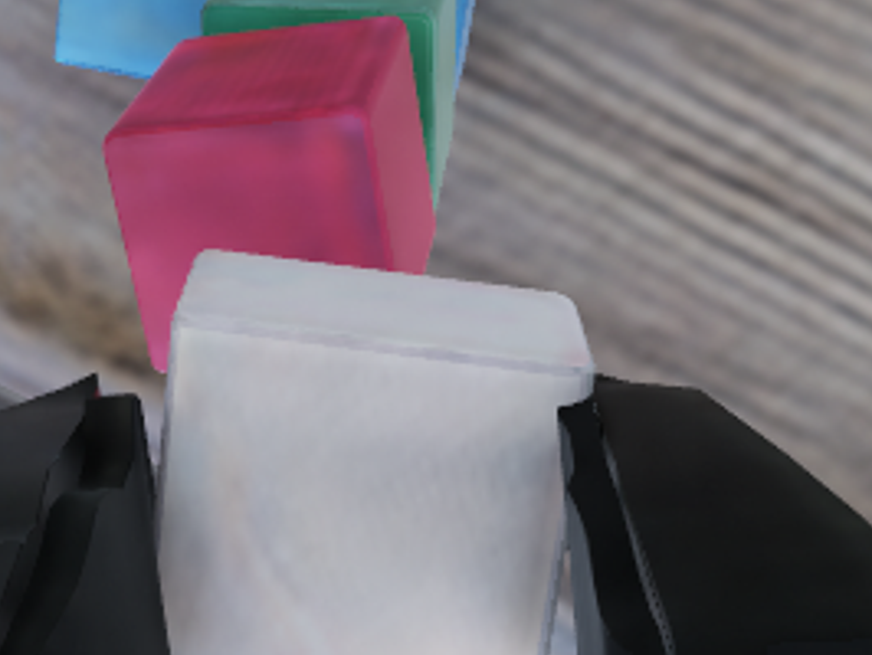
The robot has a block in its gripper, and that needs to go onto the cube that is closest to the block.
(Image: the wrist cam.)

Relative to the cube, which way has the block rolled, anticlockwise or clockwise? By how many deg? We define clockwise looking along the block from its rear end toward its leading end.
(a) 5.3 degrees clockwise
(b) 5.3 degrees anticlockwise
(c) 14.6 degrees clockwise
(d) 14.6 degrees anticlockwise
c
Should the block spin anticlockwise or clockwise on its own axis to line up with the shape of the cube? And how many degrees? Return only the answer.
14.6 degrees anticlockwise
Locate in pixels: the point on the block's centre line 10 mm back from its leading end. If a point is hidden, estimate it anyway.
(360, 491)
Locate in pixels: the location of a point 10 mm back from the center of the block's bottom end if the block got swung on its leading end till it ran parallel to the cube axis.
(343, 507)
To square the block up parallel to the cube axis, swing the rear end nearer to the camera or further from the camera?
Further
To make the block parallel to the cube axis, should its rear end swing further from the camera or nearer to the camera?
Further
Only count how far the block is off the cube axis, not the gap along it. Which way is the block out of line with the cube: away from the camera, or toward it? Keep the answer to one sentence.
It is out of line toward the camera.
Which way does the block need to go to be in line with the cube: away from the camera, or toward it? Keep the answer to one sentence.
It needs to go away from the camera.
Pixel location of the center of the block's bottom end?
(363, 432)
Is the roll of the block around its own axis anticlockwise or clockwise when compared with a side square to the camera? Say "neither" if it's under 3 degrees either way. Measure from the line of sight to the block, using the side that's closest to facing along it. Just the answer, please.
Clockwise
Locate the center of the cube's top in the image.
(251, 250)
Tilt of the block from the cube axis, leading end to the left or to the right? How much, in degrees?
4.3 degrees left
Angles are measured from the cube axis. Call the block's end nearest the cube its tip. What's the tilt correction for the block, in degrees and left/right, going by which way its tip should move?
4.3° right
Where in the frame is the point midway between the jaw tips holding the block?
(359, 500)
